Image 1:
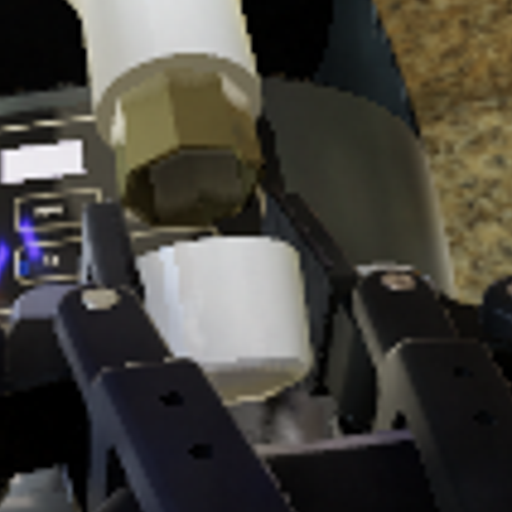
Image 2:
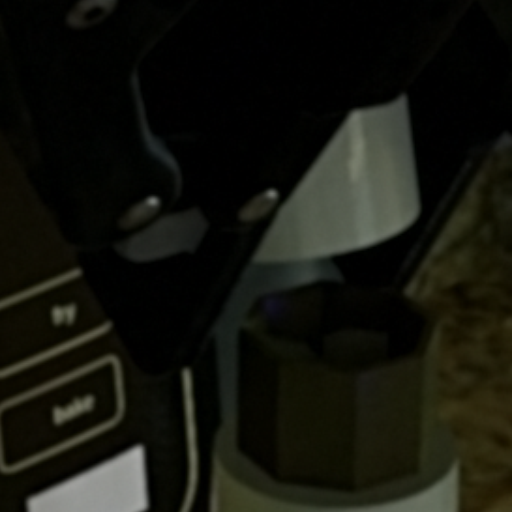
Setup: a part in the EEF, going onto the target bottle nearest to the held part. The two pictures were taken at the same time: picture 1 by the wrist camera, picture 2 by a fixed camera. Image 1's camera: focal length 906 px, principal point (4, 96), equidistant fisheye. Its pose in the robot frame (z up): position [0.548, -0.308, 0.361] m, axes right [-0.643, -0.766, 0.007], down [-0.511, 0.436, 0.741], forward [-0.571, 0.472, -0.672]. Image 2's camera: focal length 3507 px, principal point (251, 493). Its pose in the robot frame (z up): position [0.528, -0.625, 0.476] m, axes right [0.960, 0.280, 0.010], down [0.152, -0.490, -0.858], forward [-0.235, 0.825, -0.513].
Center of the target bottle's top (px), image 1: (193, 188)
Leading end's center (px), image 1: (208, 271)

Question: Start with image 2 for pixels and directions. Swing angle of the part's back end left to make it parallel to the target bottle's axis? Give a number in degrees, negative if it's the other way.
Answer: -8

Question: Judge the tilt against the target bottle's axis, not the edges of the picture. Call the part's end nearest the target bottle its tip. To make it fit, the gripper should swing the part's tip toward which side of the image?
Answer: Left
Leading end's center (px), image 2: (294, 220)

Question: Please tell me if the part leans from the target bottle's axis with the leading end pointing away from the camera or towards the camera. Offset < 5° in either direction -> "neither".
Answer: Towards

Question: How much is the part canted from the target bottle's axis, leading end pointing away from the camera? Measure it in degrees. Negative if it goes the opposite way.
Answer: -9

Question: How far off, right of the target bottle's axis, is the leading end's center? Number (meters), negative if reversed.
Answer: -0.0058
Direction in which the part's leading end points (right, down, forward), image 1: [-0.03, -0.86, 0.51]
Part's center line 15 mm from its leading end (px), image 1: (218, 357)

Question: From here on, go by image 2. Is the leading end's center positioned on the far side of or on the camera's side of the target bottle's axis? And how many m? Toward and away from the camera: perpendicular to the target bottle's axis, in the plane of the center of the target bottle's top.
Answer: Far side, 0.0044 m
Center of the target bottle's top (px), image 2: (339, 326)
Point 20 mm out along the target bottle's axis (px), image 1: (209, 290)
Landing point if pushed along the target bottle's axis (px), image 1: (198, 211)
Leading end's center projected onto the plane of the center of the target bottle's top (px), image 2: (293, 308)
